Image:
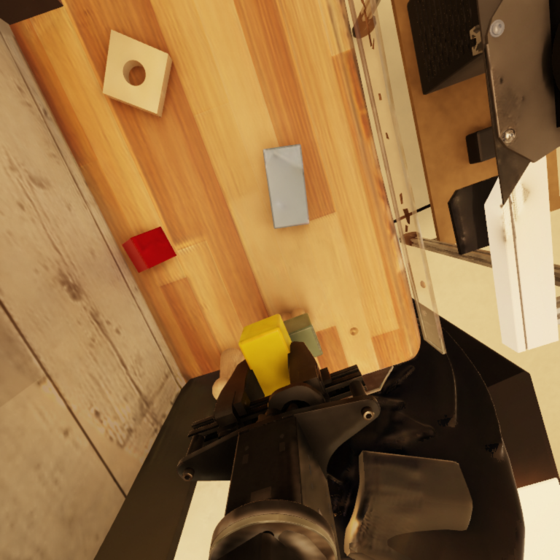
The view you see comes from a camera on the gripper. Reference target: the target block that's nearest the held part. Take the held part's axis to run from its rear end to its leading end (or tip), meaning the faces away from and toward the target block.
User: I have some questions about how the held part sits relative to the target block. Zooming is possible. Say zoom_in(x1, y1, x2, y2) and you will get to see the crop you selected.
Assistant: zoom_in(180, 270, 350, 440)
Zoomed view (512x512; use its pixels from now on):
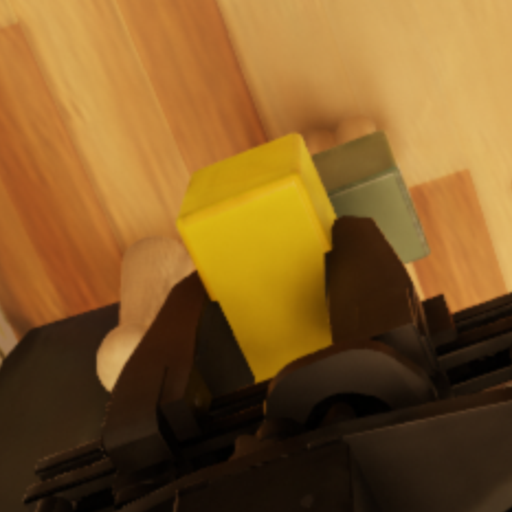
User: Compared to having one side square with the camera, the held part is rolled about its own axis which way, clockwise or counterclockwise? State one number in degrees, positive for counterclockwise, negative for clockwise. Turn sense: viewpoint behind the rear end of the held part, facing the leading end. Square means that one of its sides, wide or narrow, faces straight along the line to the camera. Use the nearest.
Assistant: 24
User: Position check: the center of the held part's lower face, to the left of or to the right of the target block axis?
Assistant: left
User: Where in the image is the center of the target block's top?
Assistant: (365, 231)
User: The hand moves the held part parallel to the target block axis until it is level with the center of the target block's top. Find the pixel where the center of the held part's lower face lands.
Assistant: (290, 227)
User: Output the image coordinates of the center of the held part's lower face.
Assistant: (291, 256)
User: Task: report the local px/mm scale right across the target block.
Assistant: 3.7
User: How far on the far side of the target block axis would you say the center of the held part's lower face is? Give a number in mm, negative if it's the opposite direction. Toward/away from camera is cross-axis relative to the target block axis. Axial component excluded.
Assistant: -4
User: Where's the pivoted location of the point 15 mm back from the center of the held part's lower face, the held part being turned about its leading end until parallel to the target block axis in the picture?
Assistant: (293, 289)
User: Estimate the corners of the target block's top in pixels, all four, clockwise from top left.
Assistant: (294, 204), (398, 167), (433, 257), (332, 293)
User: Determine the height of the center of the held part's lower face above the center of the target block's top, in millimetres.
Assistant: 15
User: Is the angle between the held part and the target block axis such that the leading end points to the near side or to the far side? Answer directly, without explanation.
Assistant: far side
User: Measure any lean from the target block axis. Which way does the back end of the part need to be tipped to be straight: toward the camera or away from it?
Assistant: The back end needs to be tipped away from the camera.
